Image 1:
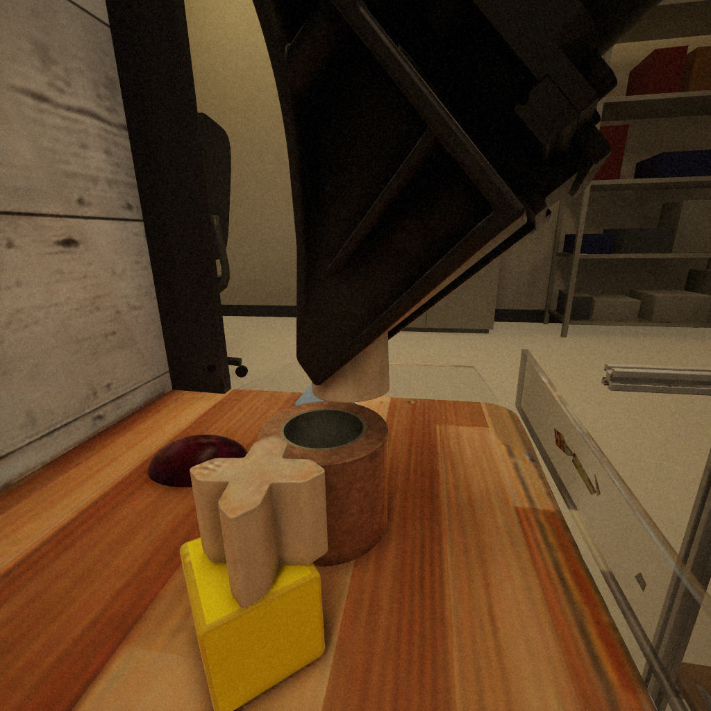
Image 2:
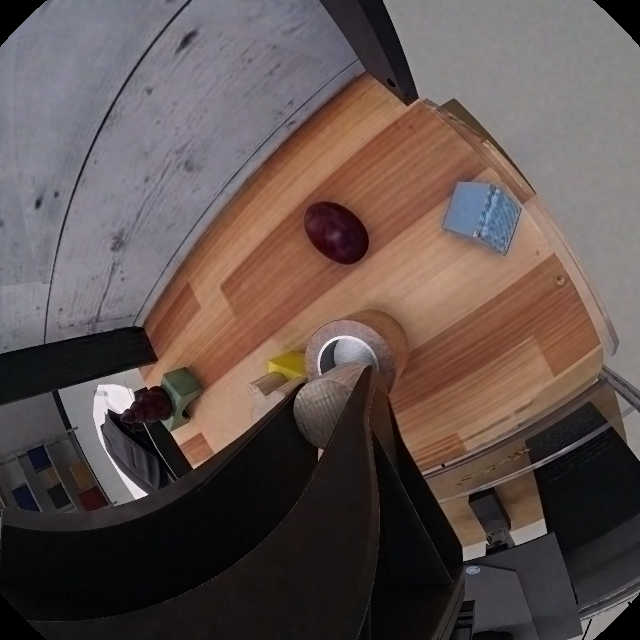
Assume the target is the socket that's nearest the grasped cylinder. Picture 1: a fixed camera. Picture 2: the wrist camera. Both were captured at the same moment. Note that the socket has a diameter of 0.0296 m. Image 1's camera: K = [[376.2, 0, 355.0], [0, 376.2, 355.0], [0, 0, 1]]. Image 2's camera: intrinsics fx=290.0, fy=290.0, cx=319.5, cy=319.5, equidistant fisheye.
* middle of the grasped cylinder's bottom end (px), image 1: (351, 390)
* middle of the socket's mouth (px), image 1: (323, 427)
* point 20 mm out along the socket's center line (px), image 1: (321, 377)
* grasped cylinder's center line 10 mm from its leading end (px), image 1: (349, 363)
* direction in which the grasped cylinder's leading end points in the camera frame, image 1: [0.05, 0.98, 0.22]
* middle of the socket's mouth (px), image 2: (347, 368)
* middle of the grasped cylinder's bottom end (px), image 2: (354, 392)
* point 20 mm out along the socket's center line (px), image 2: (330, 381)
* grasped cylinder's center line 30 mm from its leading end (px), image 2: (328, 417)
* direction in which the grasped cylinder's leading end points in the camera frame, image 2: [0.41, -0.07, 0.91]
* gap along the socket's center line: 0.0141 m
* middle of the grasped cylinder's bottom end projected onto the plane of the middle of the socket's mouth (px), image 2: (364, 381)
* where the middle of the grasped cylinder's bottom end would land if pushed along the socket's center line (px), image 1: (351, 424)

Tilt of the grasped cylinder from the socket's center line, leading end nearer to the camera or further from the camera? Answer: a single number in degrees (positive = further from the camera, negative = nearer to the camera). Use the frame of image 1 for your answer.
-5.0

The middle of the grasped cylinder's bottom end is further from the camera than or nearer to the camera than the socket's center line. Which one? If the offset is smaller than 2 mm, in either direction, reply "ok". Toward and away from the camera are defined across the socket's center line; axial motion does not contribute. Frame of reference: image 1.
ok

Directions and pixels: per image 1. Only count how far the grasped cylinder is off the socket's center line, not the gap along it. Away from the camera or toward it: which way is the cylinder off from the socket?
away

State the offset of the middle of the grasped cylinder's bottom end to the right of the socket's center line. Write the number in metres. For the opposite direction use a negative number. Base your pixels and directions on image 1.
0.0106

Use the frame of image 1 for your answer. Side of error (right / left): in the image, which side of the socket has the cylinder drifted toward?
Right

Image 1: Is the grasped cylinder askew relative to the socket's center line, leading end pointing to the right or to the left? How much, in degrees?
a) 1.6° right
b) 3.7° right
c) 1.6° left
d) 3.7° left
a

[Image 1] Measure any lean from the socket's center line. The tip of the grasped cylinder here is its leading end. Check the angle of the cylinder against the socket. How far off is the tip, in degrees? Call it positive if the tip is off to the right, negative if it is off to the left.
+1.6°
